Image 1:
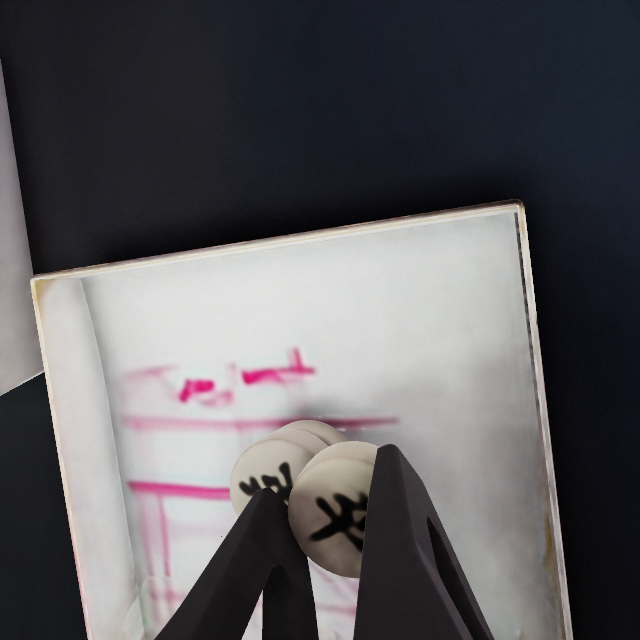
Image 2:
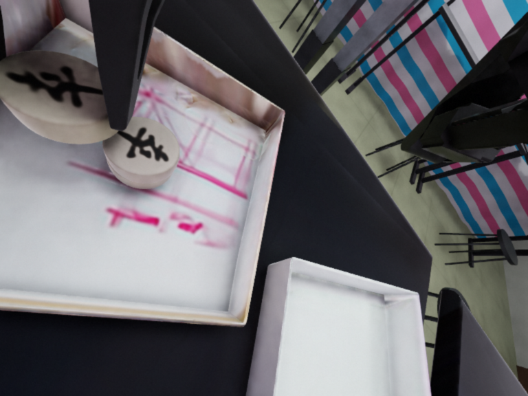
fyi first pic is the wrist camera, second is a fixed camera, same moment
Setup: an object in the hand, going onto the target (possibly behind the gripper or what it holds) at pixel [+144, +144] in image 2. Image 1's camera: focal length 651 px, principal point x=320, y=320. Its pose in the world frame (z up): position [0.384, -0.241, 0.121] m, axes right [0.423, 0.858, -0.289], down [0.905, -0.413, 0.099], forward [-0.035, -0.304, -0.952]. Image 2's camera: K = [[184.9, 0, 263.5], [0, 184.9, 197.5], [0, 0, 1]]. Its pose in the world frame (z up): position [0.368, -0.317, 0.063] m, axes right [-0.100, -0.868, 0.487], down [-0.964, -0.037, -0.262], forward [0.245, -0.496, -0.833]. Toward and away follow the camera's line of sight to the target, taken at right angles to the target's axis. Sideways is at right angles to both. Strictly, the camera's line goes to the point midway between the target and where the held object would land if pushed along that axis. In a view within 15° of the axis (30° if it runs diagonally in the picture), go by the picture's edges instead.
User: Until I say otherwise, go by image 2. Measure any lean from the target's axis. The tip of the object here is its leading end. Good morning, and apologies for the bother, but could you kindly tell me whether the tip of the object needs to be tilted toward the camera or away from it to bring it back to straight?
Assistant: Away

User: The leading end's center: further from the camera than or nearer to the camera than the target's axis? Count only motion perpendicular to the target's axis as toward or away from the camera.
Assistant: Further

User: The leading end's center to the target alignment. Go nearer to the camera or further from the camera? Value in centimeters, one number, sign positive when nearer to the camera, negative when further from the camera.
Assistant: 1.18

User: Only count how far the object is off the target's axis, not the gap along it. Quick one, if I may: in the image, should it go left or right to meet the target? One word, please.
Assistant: right

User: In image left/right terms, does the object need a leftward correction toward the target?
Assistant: No
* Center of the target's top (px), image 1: x=279, y=494
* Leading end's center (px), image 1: x=359, y=497
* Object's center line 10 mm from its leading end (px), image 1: x=349, y=519
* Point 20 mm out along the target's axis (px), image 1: x=245, y=529
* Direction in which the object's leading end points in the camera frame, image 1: [0.26, -0.17, 0.95]
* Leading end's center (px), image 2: x=75, y=111
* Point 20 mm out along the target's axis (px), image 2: x=141, y=112
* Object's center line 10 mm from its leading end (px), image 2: x=64, y=86
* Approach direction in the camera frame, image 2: [-0.49, 0.26, 0.83]
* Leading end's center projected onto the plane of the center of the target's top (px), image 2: x=80, y=120
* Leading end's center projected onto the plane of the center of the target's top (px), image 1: x=363, y=490

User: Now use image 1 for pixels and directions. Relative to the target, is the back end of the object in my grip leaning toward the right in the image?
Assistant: Yes

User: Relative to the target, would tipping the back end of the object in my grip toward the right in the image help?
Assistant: No

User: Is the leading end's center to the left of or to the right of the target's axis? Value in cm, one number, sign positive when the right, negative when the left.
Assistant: 2.01

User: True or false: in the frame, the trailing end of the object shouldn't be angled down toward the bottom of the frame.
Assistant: True

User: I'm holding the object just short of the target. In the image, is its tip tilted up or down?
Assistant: Up
